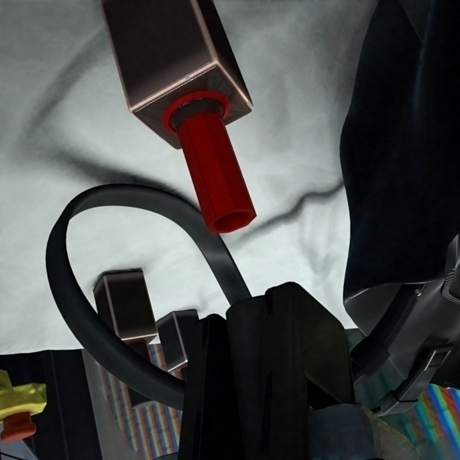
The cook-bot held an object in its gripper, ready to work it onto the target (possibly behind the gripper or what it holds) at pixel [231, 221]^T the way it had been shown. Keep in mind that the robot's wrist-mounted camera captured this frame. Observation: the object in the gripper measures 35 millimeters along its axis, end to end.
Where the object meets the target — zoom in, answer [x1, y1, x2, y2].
[160, 180, 340, 360]
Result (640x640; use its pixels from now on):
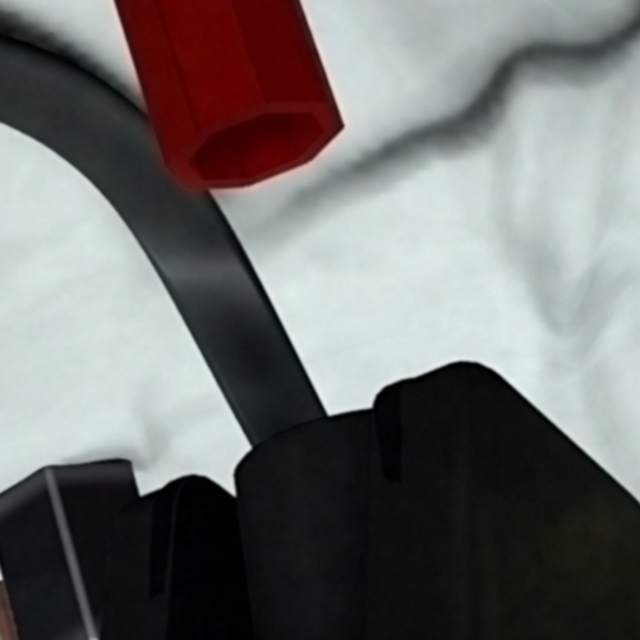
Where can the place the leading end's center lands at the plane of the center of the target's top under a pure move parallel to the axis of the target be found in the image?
(260, 142)
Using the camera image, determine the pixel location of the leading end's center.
(365, 454)
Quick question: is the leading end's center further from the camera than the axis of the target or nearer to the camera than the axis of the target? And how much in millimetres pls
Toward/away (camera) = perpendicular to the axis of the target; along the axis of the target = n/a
1 mm nearer
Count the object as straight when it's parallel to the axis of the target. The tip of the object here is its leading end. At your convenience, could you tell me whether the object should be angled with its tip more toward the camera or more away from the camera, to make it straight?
Toward
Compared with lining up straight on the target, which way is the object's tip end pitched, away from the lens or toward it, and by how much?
Away from the lens, 5.2°
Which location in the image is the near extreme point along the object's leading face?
(351, 408)
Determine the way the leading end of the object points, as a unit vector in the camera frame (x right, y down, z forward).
[-0.13, -0.87, 0.47]
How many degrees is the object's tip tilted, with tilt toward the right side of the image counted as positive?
8.5°
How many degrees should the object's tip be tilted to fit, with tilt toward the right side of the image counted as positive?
-8.5°
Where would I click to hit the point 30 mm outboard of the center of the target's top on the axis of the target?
(396, 568)
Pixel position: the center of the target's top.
(255, 147)
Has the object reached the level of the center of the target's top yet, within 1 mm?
No
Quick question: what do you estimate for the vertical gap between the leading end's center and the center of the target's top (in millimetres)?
23
